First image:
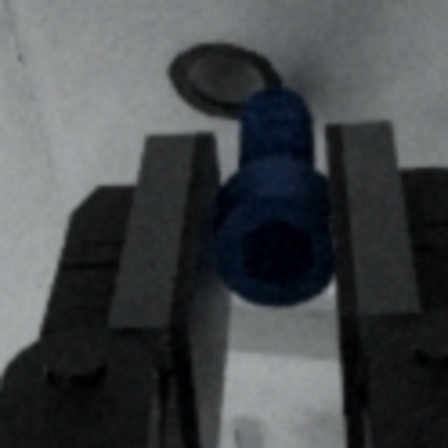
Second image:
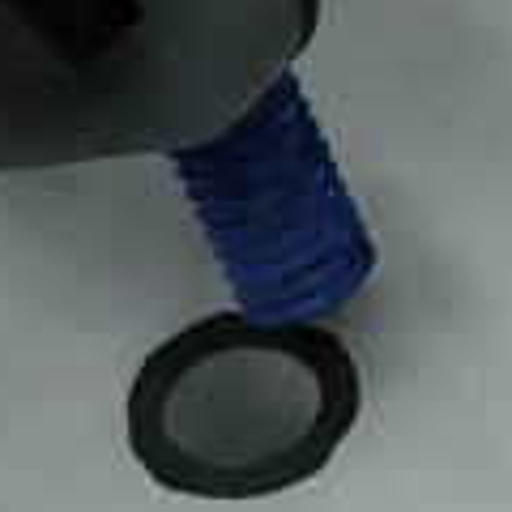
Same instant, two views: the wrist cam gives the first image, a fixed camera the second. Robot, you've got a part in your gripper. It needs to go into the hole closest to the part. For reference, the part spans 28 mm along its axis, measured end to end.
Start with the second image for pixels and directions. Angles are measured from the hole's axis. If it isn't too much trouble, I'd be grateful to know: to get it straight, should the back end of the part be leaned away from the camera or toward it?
Toward

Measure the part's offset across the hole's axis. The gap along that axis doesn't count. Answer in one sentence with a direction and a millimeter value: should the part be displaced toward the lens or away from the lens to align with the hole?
It should be displaced 3.7 mm toward the lens.

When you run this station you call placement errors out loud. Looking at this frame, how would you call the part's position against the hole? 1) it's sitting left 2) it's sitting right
2

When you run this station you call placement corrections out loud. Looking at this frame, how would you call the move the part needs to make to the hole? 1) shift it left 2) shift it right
1

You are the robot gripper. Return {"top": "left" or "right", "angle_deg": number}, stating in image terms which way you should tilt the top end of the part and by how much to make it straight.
{"top": "right", "angle_deg": 10.9}
